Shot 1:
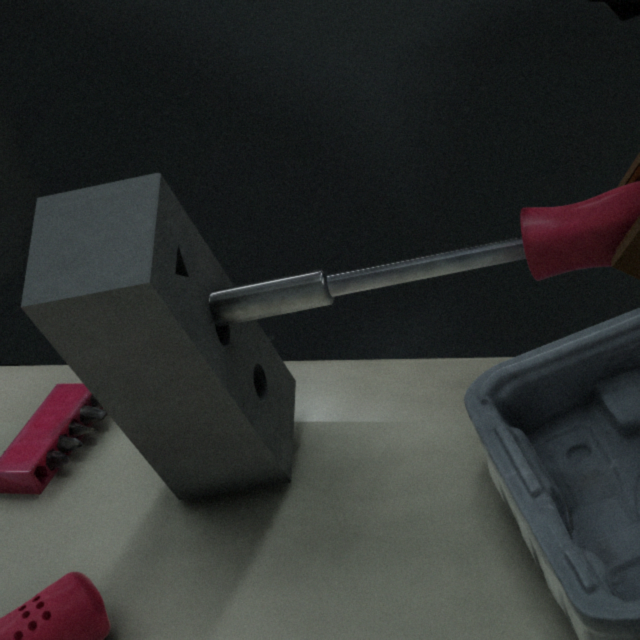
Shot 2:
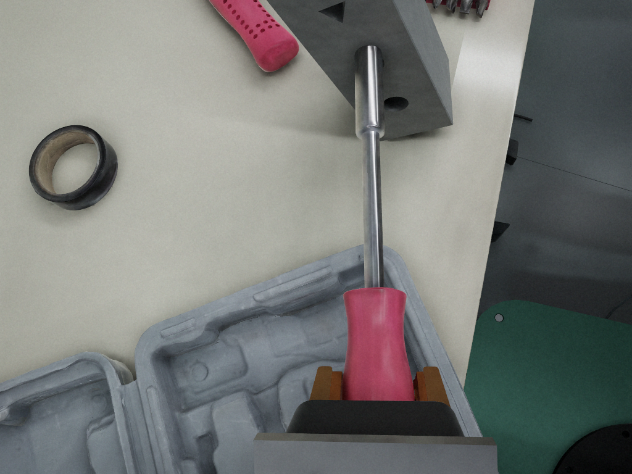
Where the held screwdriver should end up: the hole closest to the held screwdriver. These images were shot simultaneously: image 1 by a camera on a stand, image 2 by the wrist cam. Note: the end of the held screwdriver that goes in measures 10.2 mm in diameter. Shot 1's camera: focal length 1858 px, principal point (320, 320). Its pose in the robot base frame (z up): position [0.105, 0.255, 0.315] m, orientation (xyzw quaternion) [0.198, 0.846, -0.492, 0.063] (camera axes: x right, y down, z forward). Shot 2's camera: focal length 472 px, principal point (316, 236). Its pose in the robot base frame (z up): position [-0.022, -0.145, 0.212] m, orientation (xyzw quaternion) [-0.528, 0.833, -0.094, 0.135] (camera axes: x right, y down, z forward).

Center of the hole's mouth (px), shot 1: (222, 326)
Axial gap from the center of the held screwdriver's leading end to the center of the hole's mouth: 0.2 mm
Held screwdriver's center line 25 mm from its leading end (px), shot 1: (300, 291)
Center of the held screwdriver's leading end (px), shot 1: (215, 308)
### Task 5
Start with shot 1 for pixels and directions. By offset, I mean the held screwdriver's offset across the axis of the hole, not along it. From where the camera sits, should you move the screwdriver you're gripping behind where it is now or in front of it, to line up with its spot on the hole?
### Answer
Behind
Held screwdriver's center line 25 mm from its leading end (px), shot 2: (369, 113)
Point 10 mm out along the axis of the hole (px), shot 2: (369, 87)
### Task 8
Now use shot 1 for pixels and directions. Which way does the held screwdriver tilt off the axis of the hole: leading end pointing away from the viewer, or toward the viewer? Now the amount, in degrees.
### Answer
Toward, 1°
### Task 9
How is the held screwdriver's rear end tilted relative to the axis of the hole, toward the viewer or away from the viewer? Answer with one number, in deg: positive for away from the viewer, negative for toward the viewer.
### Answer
1
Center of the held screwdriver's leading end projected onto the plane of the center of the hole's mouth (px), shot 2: (368, 53)
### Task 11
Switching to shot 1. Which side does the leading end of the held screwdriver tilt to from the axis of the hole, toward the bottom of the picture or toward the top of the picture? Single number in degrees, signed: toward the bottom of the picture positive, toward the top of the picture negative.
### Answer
1
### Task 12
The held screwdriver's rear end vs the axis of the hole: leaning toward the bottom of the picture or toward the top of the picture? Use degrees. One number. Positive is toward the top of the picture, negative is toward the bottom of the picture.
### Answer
1
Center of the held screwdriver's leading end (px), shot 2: (368, 53)
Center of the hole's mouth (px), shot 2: (369, 64)
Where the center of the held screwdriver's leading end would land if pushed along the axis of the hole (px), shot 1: (214, 308)
